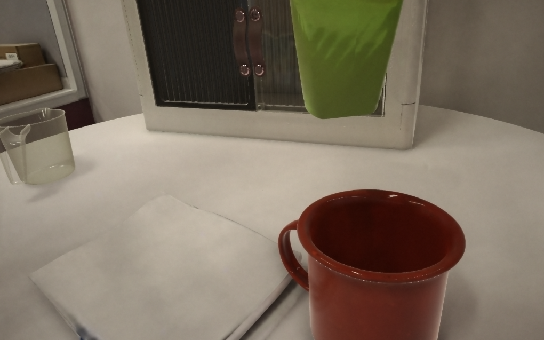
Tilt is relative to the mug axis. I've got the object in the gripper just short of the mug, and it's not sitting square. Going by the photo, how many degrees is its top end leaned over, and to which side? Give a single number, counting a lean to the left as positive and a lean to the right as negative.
-3°
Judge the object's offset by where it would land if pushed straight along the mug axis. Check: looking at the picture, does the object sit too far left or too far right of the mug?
Too far left
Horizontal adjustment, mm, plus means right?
20.4 mm
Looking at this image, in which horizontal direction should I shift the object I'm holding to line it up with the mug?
To the right.
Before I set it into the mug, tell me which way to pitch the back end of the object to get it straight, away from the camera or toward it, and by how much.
Away from the camera by 15°
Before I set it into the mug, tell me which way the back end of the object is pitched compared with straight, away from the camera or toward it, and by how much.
Toward the camera by 15°
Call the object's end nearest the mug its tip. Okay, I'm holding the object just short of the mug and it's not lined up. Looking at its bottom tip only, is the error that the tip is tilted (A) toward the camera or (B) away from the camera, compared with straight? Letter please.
B
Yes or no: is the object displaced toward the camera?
Yes
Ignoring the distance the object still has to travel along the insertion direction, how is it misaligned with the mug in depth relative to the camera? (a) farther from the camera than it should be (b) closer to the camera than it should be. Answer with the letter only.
b
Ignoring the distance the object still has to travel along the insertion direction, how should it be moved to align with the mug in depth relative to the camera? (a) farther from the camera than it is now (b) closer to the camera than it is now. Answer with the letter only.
a
